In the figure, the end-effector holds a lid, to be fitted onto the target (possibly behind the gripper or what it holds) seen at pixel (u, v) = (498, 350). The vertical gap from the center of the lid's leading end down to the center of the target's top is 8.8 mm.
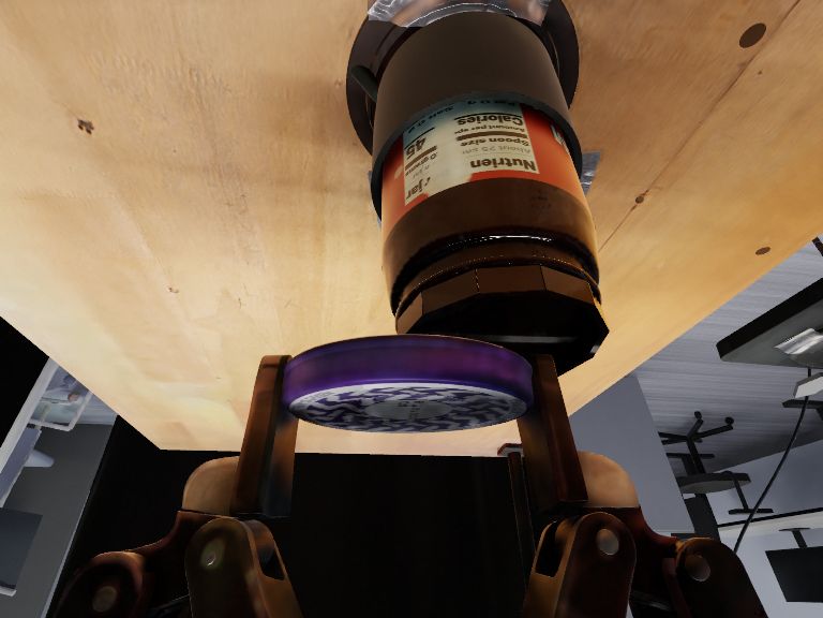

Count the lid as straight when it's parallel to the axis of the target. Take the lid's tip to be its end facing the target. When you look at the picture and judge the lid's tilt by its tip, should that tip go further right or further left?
The tip should go further left.
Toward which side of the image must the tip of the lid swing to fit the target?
Left
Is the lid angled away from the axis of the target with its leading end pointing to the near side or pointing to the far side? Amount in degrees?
8 degrees to the near side
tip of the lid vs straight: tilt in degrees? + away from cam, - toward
-8°
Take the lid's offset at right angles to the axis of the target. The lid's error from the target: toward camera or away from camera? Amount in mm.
Toward camera, 4 mm.
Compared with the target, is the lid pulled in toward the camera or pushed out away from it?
Pulled in
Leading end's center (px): (408, 378)
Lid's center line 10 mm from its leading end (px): (408, 415)
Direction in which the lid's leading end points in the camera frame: [0.00, -0.90, 0.43]
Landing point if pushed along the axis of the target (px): (407, 351)
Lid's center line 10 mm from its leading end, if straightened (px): (408, 413)
